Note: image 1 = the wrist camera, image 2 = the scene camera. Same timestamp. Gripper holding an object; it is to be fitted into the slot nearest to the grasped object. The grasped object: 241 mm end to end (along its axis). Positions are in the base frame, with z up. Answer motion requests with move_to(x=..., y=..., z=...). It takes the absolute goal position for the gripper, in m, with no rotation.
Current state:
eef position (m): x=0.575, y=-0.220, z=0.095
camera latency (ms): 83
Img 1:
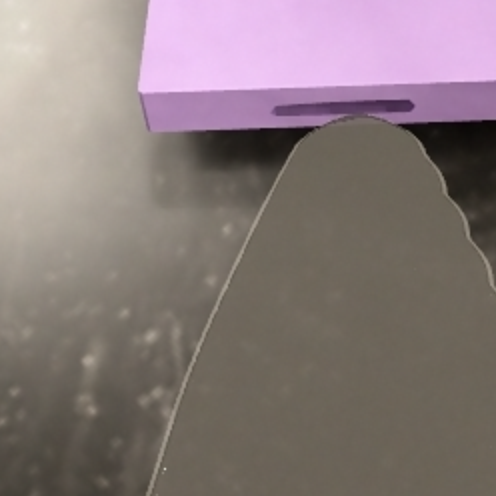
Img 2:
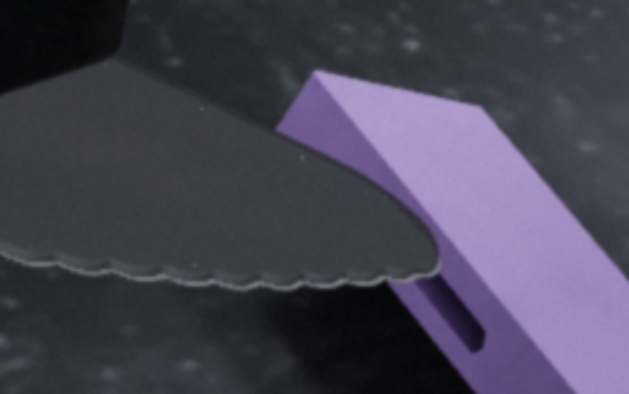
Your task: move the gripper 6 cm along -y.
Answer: move_to(x=0.575, y=-0.280, z=0.095)
